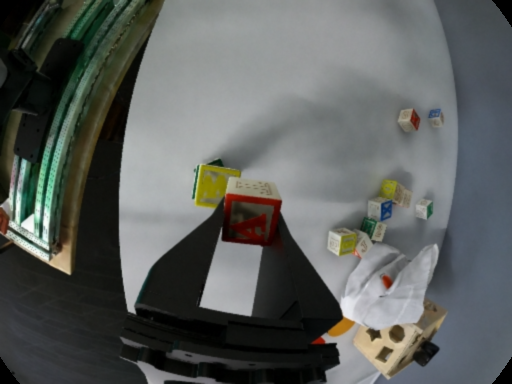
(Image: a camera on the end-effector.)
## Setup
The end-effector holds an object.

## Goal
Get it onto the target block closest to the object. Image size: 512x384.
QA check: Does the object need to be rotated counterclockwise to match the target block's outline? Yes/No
No
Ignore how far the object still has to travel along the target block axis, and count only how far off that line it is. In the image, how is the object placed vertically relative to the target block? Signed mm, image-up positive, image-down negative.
-7 mm
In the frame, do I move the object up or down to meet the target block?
up
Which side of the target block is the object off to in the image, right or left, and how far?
Right, 19 mm
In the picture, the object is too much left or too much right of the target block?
Too much right
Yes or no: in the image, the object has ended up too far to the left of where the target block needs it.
No
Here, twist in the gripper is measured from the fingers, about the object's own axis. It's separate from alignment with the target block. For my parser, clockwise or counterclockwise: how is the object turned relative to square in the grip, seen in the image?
counterclockwise
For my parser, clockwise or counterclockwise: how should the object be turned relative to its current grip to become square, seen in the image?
clockwise
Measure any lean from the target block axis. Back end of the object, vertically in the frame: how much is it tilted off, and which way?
12°, down
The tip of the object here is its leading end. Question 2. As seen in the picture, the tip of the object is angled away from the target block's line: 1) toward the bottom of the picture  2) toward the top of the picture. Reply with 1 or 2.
2
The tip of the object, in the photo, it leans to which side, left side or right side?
right
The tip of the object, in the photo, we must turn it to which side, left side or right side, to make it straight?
left
